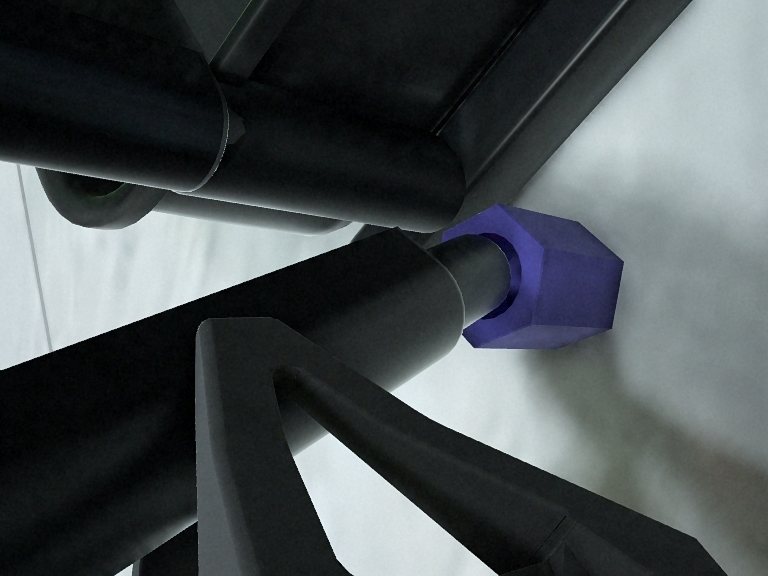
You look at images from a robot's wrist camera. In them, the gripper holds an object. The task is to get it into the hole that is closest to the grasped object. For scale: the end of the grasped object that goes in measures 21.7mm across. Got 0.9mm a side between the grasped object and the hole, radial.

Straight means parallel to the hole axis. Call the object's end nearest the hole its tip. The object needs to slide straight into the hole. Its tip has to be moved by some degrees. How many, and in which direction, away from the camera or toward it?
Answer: 12 degrees, toward the camera.
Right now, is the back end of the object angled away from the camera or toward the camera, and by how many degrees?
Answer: Toward the camera, 12 degrees
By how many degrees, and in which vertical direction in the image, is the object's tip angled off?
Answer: 17° up
